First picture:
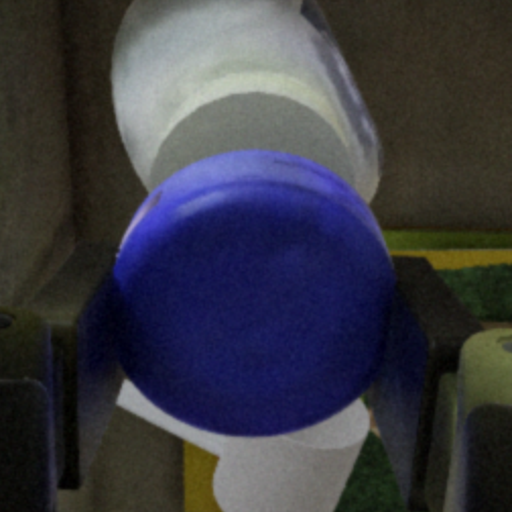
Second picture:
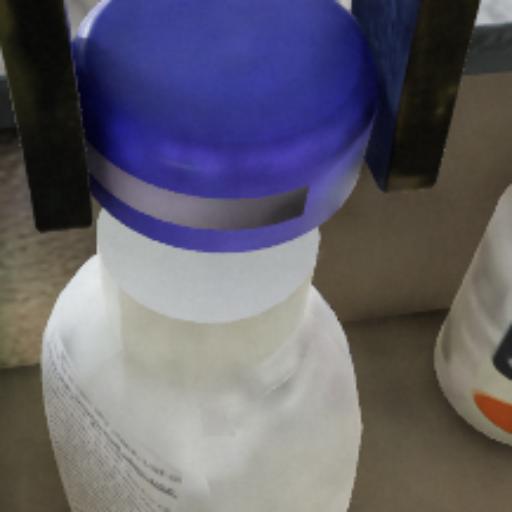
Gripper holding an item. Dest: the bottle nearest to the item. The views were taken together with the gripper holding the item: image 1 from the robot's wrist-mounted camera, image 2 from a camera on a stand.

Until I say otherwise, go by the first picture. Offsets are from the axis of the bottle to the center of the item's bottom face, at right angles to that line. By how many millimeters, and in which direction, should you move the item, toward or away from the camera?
3.7 mm toward the camera
